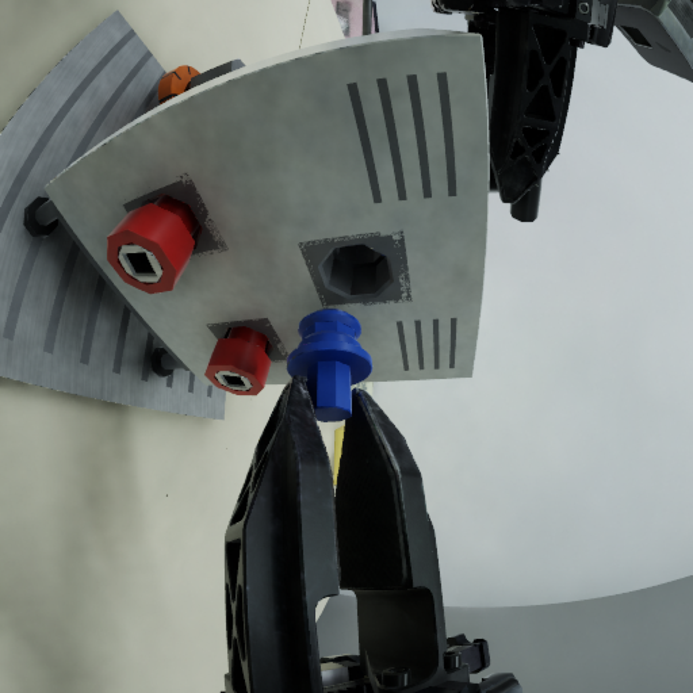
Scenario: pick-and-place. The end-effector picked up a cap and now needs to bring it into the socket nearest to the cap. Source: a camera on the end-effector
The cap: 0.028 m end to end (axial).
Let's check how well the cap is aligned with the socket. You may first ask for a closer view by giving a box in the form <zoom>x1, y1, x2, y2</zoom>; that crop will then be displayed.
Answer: <zoom>170, 180, 460, 470</zoom>
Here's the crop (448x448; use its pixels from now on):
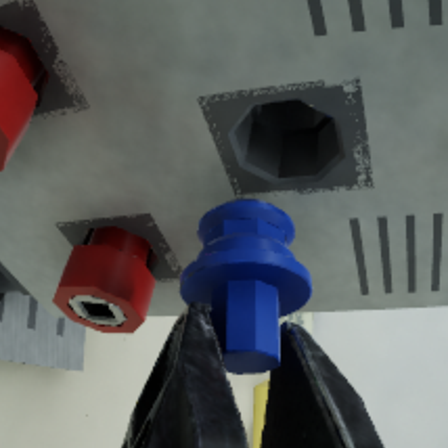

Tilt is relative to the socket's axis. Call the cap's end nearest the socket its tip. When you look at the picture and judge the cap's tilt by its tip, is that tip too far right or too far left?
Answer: The tip is too far left.

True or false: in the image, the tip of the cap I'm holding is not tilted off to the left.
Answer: False

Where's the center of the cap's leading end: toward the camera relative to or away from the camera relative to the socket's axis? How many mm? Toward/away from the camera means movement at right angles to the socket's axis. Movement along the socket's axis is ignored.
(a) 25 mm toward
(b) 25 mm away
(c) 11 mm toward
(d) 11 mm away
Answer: d

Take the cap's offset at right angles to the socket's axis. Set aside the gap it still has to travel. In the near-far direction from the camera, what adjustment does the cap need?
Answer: Move it nearer the camera.

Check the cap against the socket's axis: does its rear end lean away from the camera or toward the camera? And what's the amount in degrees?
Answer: 4 degrees away

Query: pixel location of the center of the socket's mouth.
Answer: (287, 143)

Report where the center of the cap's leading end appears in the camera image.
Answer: (246, 221)

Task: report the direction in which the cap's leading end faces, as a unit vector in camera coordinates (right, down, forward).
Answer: [-0.02, -0.85, 0.52]

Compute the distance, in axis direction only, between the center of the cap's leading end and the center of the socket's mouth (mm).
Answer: 11

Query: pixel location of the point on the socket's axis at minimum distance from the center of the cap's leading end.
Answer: (282, 185)

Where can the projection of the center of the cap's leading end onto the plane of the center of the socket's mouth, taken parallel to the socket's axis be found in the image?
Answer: (253, 180)

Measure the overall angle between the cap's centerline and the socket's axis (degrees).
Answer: 8
